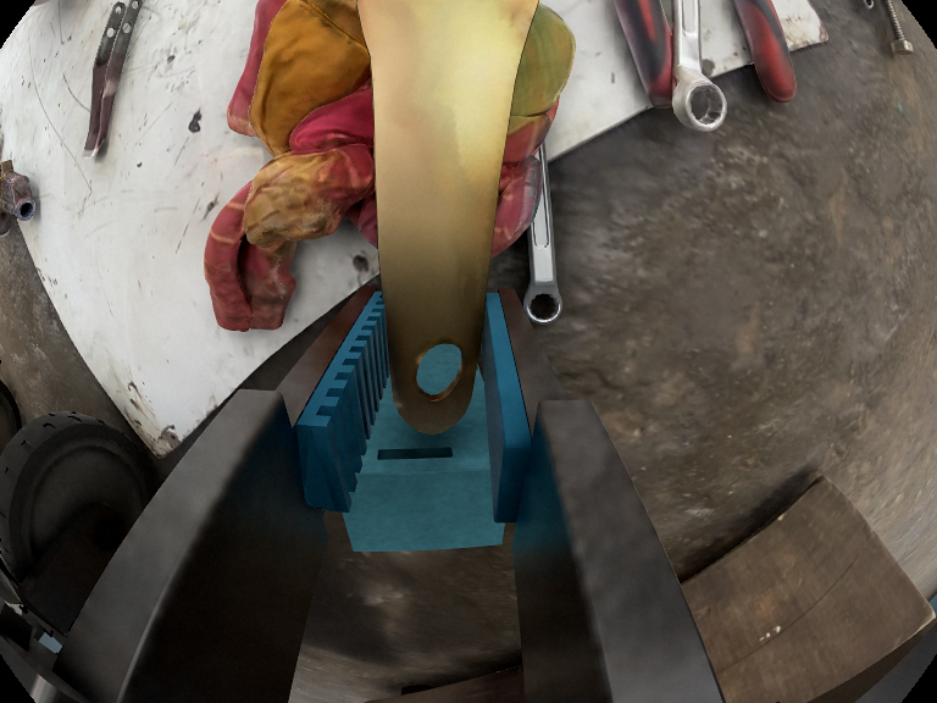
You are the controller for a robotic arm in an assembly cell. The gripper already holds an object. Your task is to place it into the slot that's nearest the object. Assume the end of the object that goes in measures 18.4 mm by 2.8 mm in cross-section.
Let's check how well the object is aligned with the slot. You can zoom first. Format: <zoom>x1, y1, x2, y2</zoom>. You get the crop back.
<zoom>240, 90, 690, 540</zoom>
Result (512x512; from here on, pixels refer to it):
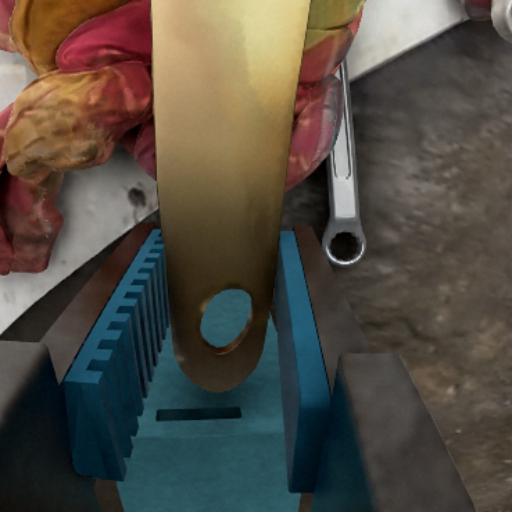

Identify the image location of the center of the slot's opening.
[198, 414]

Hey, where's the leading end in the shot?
[218, 389]

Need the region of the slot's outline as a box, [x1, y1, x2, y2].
[155, 406, 241, 421]

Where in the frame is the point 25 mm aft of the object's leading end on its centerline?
[217, 283]

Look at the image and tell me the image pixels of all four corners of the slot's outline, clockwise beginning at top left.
[156, 409], [240, 406], [241, 418], [155, 421]

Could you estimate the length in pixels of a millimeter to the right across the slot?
4.3

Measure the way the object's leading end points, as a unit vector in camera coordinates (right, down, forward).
[-0.04, 0.90, 0.44]

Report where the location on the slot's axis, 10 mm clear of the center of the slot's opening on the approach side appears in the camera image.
[196, 379]

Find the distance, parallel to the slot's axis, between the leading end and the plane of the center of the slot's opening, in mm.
9.0 mm

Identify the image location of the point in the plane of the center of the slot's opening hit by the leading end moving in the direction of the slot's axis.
[219, 420]

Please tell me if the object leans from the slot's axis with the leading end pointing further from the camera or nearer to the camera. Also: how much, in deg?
1.7° further

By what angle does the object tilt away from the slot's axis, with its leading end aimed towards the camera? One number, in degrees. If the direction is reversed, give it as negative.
-1.7

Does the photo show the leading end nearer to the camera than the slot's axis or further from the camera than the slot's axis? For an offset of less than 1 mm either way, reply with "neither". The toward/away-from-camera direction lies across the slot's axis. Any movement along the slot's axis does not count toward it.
nearer

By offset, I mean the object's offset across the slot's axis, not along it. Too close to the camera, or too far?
Too close.

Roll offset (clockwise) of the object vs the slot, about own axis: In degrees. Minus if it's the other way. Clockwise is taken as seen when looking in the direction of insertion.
-1.5
